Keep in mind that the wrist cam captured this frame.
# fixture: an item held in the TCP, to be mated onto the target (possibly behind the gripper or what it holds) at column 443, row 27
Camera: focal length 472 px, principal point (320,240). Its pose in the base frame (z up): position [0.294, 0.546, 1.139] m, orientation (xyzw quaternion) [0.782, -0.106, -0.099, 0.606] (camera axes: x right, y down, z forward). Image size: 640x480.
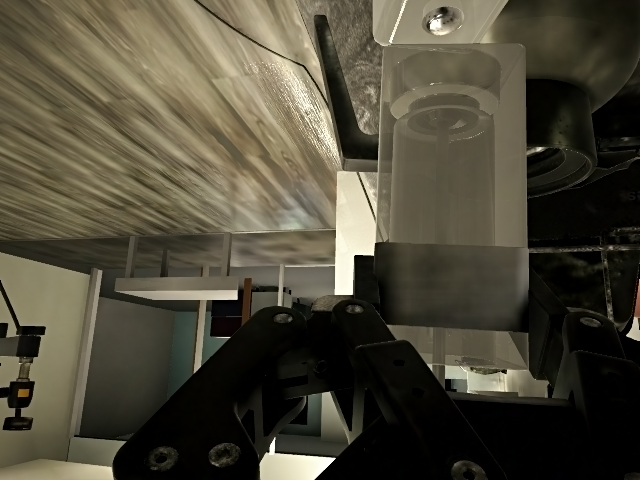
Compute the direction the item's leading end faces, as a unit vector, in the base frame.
[0.05, 0.09, -0.99]

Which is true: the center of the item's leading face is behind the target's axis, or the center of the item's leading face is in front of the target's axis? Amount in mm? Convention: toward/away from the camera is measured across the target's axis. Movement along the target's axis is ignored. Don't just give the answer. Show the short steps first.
Leading end at (443,76), target at (443,27)
Gap along the axis ≈ 22.2 mm
Pushed straight on, it lands at (441,26)
Its miss has a component of 1.2 px toward the viewer
Scale that way ≈ 1.69 px/mm
Offset = 1.2 / 1.69 = 0.7 mm
Final answer: in front, 0.7 mm

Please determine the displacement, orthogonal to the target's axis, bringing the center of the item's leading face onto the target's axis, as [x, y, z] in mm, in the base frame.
[0.5, -0.7, 0.0]

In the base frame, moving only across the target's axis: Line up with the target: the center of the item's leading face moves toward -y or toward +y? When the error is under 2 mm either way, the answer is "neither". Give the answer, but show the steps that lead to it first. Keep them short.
Move to the right ≈ 0.5 mm, along [1.00, -0.02, 0.00]
Move away from the viewer ≈ 0.7 mm, along [-0.02, -1.00, 0.00]
y: 0.5 × -0.02 + 0.7 × -1.0 = -0.7 mm
Final answer: neither

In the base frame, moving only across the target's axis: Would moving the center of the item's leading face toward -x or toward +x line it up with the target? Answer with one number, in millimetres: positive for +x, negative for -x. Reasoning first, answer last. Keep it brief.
Move to the right ≈ 0.5 mm, along [1.00, -0.02, 0.00]
Move away from the viewer ≈ 0.7 mm, along [-0.02, -1.00, 0.00]
x: 0.5 × 1.0 + 0.7 × -0.02 = 0.5 mm
Final answer: 0.5

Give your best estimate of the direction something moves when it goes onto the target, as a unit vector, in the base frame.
[0.00, 0.00, -1.00]

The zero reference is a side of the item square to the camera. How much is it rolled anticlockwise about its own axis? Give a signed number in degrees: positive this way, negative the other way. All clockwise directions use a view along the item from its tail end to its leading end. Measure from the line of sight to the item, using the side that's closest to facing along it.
-8

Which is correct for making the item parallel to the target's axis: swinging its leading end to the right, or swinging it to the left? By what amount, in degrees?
left, 3 degrees

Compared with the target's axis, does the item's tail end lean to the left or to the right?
left

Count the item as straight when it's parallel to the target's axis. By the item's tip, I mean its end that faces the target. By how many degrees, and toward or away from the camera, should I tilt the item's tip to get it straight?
5 degrees, away from the camera.

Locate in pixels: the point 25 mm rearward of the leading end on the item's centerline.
(442,139)

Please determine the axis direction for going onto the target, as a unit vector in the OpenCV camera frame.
[0.03, -0.97, 0.25]

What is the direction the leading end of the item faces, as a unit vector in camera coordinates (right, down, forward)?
[0.05, -0.99, 0.15]

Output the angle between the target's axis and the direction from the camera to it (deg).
52 degrees

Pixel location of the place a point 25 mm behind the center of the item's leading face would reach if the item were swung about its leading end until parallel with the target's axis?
(446,136)
